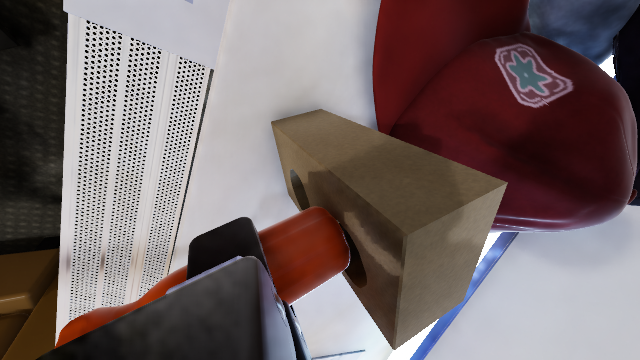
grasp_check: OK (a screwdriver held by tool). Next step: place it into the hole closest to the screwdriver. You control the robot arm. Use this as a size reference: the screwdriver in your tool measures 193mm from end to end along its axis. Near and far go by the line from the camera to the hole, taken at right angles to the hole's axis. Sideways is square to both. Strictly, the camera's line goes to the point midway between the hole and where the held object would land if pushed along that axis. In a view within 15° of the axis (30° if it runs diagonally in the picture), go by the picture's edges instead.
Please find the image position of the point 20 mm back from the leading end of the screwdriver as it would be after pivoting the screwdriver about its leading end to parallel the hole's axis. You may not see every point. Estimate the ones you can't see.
(291, 254)

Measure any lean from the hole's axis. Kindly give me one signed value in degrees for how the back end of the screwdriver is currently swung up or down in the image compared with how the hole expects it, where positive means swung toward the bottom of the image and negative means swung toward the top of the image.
+4°

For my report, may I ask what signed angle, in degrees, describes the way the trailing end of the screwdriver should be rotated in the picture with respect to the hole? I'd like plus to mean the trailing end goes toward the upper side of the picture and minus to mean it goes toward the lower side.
+4°

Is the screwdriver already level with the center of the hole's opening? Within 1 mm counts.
yes

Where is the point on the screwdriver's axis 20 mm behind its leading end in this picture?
(292, 256)

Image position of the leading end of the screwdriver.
(335, 233)

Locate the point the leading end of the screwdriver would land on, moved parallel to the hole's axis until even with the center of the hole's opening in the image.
(336, 233)

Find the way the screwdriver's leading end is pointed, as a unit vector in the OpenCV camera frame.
[0.86, -0.37, 0.35]

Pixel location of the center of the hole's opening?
(344, 252)

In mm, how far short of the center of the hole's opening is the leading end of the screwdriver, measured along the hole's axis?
0.6 mm
